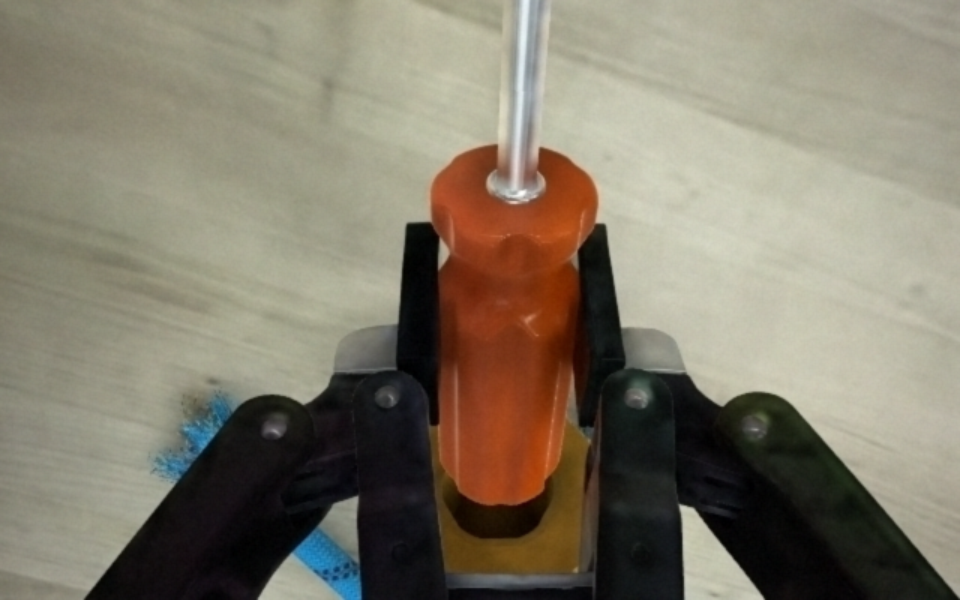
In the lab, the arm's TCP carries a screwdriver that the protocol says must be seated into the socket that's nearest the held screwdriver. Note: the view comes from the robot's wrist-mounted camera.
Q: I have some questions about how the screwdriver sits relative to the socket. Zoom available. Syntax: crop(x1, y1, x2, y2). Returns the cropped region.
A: crop(280, 70, 810, 600)
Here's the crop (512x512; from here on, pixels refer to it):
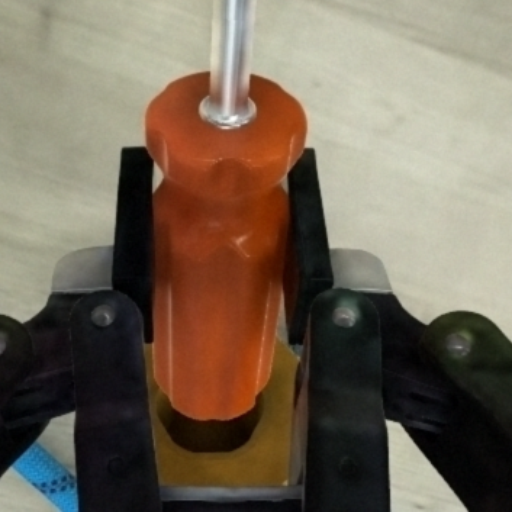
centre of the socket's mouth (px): (209, 402)
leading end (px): (211, 378)
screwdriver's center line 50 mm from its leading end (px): (219, 244)
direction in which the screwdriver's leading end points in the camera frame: [-0.02, 0.72, 0.70]
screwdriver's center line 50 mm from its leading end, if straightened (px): (218, 258)
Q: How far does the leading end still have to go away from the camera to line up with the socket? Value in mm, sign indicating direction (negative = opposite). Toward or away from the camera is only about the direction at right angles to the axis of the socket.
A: 2.8
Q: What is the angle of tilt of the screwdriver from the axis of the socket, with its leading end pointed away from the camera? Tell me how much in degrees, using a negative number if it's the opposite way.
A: -4.5
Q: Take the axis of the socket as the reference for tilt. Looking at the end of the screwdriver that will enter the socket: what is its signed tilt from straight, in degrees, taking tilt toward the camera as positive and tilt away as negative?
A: 4.5°
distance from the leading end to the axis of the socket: 2.8 mm
